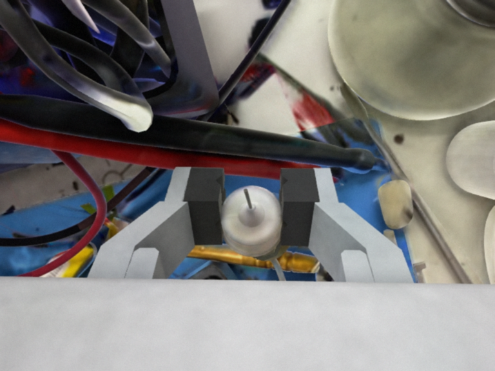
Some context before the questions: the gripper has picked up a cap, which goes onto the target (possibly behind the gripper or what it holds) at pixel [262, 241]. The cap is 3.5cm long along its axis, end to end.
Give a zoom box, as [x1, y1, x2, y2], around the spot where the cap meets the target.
[160, 130, 370, 340]
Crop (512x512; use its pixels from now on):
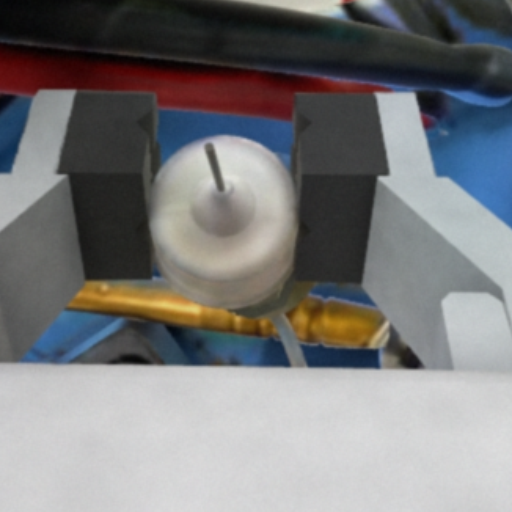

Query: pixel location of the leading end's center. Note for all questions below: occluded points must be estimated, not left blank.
x=225, y=231

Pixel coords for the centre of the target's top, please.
x=250, y=272

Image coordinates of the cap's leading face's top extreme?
x=226, y=159

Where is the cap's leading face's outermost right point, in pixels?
x=302, y=235

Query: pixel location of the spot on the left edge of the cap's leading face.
x=148, y=228

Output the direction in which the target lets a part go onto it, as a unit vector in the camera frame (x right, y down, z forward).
[0.13, -0.10, 0.99]

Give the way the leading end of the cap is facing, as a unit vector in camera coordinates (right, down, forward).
[0.03, 0.35, 0.94]

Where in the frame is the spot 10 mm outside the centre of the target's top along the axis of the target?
x=243, y=291

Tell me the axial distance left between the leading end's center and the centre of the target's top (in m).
0.0140 m

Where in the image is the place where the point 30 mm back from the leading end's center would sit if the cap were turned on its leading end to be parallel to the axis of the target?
x=189, y=297

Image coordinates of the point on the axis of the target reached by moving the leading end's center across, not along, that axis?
x=241, y=299

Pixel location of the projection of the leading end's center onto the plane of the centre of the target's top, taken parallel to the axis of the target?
x=236, y=211

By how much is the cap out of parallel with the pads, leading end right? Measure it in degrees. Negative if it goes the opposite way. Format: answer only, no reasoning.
+0.4

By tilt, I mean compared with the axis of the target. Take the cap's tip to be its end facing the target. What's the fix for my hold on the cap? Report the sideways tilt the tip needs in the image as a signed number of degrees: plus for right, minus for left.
4.7°

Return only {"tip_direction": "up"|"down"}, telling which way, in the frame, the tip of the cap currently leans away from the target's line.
{"tip_direction": "down"}

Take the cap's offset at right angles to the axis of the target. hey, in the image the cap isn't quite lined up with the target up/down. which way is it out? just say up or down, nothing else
up

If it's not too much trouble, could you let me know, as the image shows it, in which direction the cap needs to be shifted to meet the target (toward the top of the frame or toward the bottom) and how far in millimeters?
Toward the bottom of the frame, 8.8 mm

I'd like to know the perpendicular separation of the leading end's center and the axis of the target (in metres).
0.0090 m
